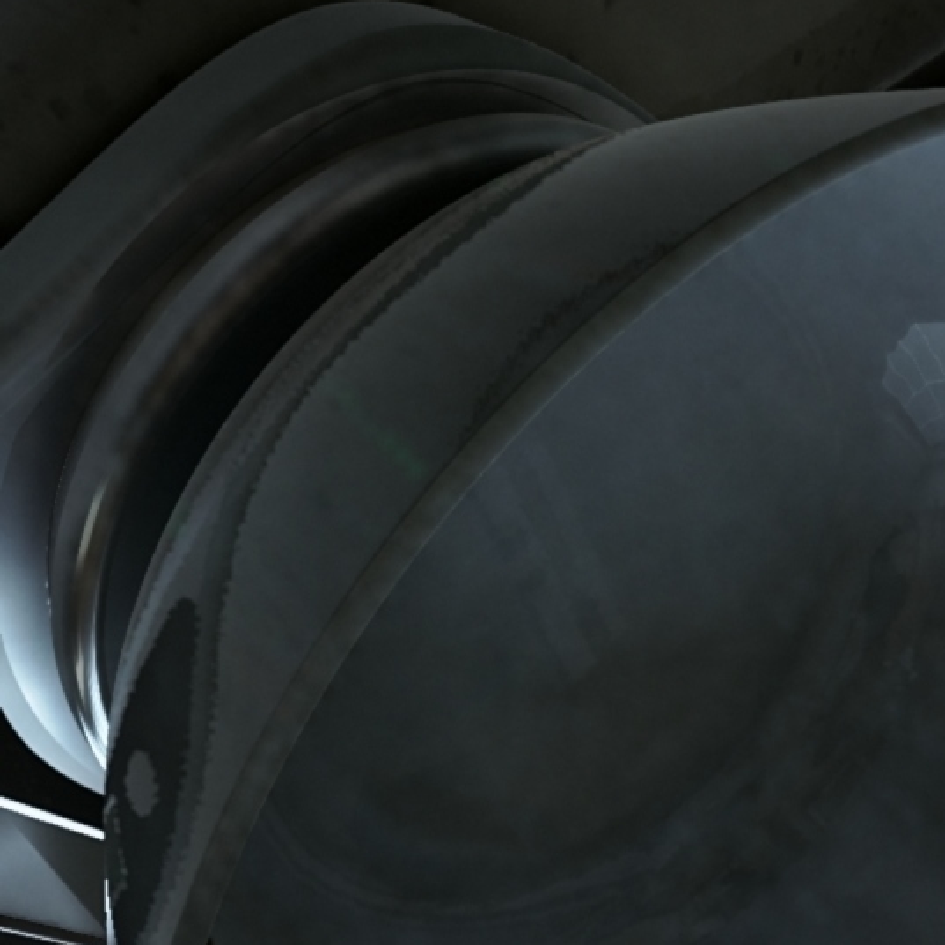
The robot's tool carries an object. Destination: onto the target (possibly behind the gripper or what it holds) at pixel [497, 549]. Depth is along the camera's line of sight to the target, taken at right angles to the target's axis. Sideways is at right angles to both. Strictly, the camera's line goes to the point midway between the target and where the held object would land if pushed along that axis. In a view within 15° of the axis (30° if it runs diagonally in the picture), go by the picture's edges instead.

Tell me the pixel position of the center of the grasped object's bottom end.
(577, 608)
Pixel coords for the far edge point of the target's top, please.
(644, 674)
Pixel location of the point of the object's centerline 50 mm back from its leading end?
(775, 771)
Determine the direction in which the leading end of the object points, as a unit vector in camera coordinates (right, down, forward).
[-0.54, -0.41, 0.73]
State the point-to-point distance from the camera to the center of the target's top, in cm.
17.8 cm
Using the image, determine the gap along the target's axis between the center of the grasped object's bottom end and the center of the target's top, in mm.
14.4 mm
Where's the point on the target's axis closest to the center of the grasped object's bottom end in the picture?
(547, 592)
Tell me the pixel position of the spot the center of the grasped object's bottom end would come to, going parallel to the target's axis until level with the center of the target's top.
(527, 567)
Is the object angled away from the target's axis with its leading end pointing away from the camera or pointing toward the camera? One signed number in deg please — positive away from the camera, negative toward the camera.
10
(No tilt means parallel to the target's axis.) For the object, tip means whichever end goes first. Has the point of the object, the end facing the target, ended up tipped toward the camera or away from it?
Away from it
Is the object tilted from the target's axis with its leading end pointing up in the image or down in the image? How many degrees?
down, 1°
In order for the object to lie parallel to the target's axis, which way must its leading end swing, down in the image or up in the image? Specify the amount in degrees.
up, 1°
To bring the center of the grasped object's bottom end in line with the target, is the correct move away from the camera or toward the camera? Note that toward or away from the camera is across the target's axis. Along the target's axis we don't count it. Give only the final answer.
toward
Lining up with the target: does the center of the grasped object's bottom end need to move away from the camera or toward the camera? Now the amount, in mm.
toward, 10.1 mm
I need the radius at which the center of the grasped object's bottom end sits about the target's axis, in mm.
10.2 mm
